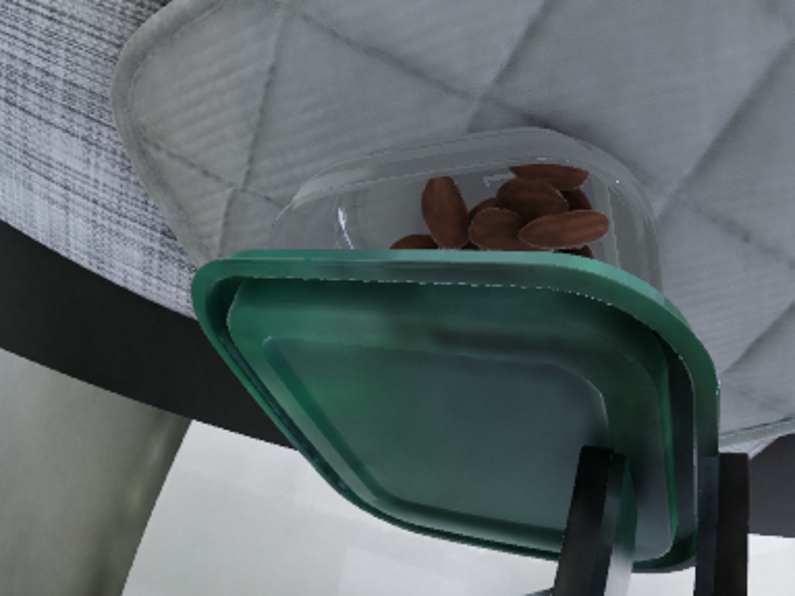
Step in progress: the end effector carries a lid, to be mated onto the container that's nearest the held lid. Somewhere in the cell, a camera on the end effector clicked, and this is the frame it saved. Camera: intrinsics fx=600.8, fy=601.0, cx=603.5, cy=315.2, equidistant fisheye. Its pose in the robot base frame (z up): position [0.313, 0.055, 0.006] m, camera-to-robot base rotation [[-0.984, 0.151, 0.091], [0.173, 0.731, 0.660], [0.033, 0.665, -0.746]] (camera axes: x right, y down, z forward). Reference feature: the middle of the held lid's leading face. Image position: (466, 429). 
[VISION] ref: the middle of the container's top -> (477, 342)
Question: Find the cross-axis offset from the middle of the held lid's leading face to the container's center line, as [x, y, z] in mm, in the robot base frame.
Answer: [3.9, 7.4, 0.0]

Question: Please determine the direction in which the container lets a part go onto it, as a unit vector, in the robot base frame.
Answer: [0.00, 0.00, -1.00]

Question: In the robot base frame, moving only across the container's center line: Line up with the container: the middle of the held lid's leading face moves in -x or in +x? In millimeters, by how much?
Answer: 4 mm +x

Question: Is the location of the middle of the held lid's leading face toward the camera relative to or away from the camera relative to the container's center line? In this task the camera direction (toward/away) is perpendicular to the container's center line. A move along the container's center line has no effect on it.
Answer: toward

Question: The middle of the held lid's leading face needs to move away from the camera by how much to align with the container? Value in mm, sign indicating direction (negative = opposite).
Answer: 8

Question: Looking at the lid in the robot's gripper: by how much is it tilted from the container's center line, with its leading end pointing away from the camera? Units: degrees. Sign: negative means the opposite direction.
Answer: -8

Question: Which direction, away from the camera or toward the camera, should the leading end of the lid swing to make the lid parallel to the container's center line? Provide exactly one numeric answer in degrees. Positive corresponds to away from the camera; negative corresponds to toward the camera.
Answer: 8

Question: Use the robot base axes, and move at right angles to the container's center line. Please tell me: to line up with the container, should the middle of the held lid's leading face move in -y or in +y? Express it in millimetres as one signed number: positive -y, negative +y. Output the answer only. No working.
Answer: -7

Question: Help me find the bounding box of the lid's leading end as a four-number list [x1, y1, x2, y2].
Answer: [187, 248, 701, 552]

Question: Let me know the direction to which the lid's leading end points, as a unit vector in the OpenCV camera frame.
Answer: [0.20, -0.71, 0.68]

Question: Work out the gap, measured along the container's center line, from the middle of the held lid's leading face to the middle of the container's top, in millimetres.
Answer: 31

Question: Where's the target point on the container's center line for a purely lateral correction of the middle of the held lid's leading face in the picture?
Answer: (460, 454)

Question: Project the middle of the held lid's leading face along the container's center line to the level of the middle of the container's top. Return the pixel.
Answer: (484, 316)
